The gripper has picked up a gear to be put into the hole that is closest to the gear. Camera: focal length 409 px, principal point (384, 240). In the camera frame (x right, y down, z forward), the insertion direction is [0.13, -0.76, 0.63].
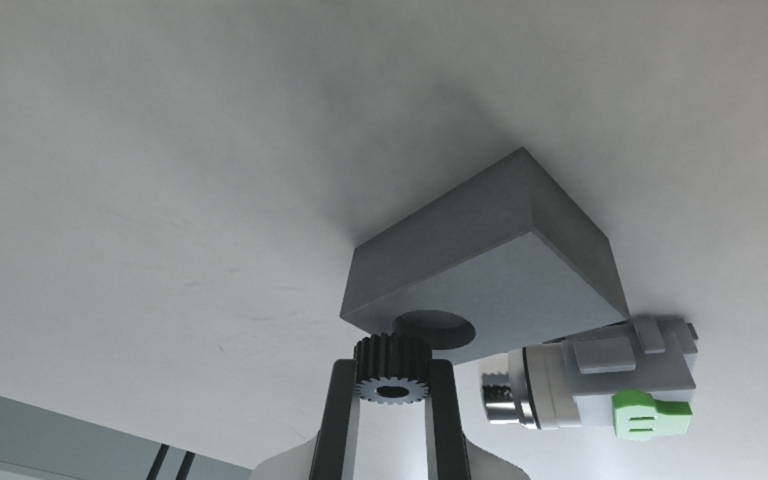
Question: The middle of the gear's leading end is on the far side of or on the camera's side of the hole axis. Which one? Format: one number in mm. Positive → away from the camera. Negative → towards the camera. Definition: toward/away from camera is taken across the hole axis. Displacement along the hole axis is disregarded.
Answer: 4
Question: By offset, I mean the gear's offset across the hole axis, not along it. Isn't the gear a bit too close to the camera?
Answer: No
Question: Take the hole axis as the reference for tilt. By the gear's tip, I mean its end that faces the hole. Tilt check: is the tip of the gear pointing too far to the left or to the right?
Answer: left
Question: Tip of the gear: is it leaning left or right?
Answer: Left.
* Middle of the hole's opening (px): (433, 331)
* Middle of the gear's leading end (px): (392, 349)
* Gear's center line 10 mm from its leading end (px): (392, 385)
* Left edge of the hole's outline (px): (391, 326)
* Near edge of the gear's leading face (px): (393, 331)
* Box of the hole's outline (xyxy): [391, 309, 475, 350]
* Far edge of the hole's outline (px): (429, 349)
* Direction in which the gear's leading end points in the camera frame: [0.03, -0.77, 0.64]
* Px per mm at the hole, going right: 3.6
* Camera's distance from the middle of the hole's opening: 11.7 cm
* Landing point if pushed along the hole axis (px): (394, 333)
